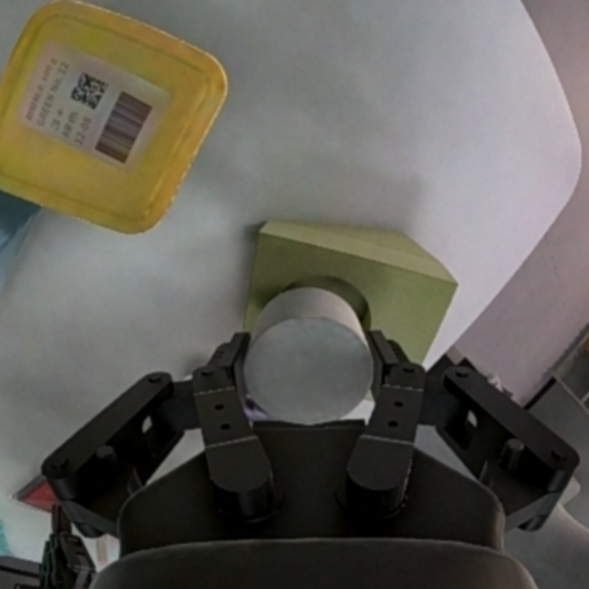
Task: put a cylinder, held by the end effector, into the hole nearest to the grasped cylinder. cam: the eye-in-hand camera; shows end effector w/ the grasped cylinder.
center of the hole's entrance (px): (321, 321)
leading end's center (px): (307, 337)
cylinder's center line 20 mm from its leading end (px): (308, 356)
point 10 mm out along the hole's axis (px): (320, 331)
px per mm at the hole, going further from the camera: 1.6
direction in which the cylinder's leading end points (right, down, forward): [-0.02, -0.33, 0.94]
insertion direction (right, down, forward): [0.09, -0.44, 0.89]
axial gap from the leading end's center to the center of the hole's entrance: 15.1 mm
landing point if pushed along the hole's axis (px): (310, 322)
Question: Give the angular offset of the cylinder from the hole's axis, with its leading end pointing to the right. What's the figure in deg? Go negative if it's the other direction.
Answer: -5
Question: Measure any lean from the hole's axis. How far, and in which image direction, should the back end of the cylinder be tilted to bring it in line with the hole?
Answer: 5° to the left
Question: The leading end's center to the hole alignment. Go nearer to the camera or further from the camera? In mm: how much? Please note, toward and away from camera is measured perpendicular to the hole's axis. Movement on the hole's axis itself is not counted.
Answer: 1.8 mm nearer
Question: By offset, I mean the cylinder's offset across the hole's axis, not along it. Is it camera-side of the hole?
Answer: No.
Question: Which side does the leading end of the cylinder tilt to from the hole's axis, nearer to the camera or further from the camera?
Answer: further
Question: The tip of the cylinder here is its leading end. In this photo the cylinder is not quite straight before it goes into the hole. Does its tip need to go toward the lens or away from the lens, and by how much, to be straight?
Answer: Toward the lens, 7°
